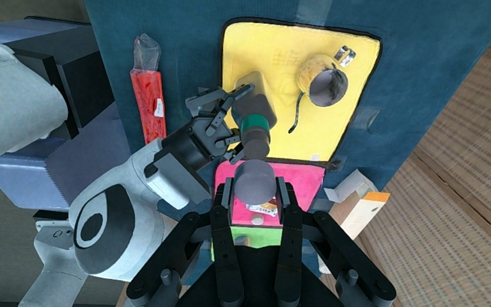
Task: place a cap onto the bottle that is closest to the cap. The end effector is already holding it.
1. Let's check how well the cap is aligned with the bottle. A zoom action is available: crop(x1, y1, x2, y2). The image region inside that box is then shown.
crop(200, 110, 300, 210)
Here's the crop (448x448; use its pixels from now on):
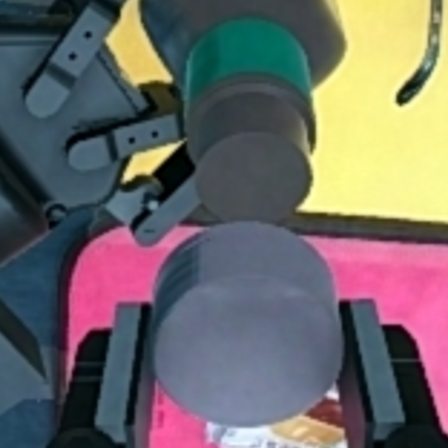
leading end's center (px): [244, 297]
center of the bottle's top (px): [253, 180]
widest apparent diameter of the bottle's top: 118 px
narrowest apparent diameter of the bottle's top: 93 px
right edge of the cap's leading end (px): [336, 292]
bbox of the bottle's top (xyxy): [194, 131, 312, 226]
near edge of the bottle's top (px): [250, 131]
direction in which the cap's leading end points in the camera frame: [0.01, -0.51, 0.86]
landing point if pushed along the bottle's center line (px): [235, 150]
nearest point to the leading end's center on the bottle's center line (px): [265, 329]

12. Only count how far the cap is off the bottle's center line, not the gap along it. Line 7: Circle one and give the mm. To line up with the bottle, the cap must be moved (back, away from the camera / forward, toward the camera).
Back, away from the camera, 10 mm

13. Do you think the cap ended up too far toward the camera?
Yes

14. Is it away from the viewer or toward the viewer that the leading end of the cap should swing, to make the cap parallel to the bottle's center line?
toward
